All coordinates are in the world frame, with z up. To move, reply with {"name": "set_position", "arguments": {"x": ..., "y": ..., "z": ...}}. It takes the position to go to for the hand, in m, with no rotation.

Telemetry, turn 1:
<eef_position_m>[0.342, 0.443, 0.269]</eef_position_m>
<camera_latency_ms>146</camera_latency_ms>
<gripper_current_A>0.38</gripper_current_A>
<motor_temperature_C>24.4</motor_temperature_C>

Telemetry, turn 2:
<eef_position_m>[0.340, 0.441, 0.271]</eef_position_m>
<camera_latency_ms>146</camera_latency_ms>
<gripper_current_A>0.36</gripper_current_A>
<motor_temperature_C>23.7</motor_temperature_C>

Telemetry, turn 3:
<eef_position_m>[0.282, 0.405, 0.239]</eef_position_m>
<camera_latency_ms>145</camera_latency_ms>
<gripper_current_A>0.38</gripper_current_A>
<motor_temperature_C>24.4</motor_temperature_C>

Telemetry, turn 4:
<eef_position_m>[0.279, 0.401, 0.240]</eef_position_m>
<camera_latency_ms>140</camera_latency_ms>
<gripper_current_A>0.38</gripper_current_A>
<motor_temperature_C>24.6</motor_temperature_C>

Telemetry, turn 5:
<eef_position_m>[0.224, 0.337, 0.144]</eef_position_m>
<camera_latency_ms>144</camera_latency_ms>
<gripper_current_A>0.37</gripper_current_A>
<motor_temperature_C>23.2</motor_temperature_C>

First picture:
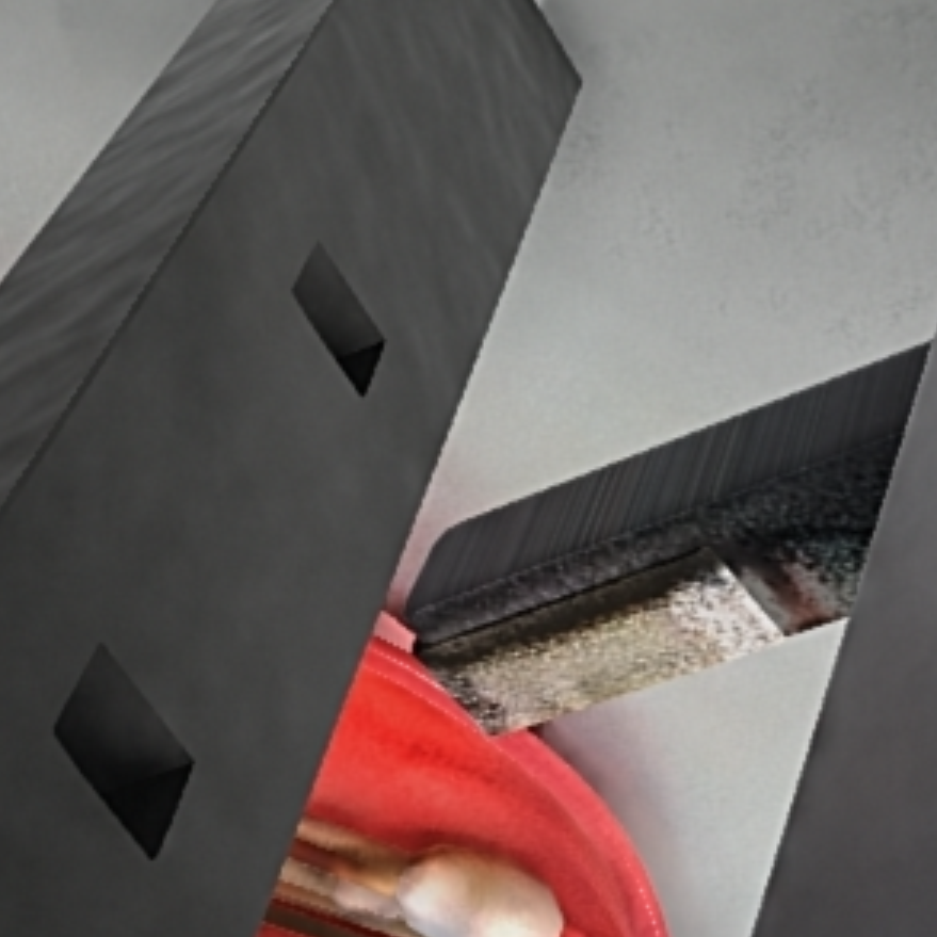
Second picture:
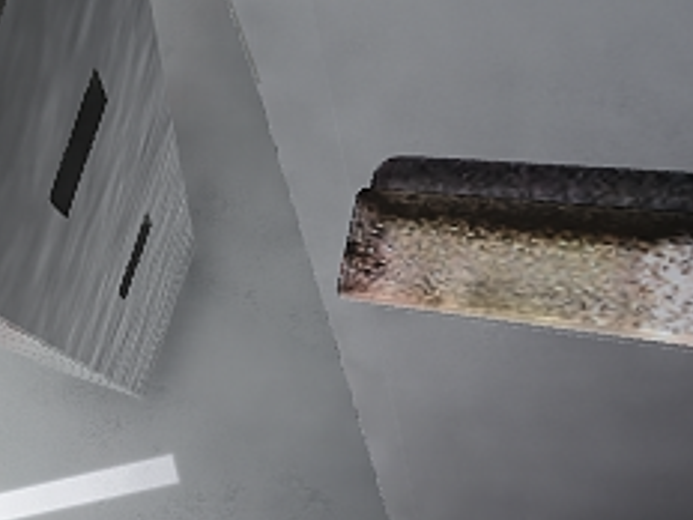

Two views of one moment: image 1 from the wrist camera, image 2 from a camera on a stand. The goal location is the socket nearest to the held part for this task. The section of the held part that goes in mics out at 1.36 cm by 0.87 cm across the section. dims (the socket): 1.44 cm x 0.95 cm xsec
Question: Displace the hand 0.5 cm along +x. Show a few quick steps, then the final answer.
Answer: Now at [0.224, 0.337, 0.144]
Move by [0.005, 0.000, 0.000]
x: 0.224 + 0.005 = 0.229
y: 0.337 + 0.000 = 0.337
z: 0.144 + 0.000 = 0.144
Answer: {"name": "set_position", "arguments": {"x": 0.229, "y": 0.337, "z": 0.144}}
